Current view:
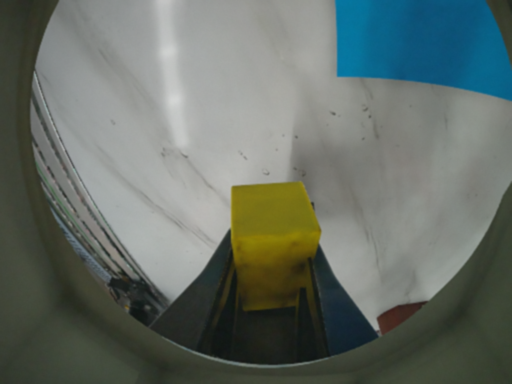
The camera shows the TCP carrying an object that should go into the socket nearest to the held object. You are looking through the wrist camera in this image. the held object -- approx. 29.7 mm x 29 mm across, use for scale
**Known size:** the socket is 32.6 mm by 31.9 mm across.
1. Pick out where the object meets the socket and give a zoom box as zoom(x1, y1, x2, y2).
zoom(180, 170, 340, 330)
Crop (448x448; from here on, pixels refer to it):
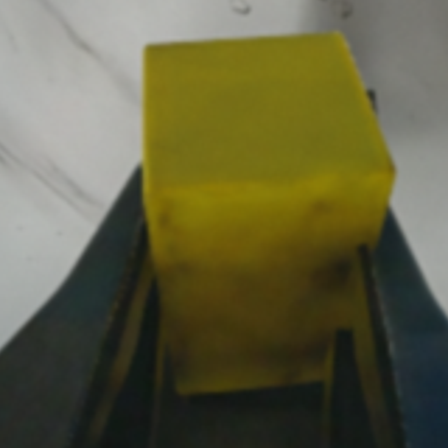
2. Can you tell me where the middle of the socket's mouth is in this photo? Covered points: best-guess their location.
[269, 334]
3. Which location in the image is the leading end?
[248, 322]
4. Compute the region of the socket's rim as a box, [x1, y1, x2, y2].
[182, 263, 351, 409]
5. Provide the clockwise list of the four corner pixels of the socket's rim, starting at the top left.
[195, 263], [346, 267], [351, 409], [182, 404]
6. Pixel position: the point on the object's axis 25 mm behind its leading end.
[252, 249]
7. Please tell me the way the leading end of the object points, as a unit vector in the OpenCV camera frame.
[0.02, 0.79, 0.61]
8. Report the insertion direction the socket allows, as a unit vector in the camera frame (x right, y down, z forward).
[0.02, 0.70, 0.71]
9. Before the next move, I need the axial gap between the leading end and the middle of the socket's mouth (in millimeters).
6.9
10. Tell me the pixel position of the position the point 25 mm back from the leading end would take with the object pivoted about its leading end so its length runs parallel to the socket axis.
[252, 266]
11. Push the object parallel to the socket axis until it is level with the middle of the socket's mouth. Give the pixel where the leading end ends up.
[247, 335]
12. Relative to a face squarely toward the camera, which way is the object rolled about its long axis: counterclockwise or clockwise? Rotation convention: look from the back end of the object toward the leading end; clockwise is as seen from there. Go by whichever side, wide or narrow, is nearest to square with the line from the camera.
Counterclockwise
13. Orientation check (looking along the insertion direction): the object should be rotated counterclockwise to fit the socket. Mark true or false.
False
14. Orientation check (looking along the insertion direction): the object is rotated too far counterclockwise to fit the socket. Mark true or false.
True
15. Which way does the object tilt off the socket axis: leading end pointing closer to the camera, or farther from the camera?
Closer
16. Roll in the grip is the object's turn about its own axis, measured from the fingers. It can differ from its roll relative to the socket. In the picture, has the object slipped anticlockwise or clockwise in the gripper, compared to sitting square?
anticlockwise
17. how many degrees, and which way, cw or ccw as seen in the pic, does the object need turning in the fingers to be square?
9.0° cw
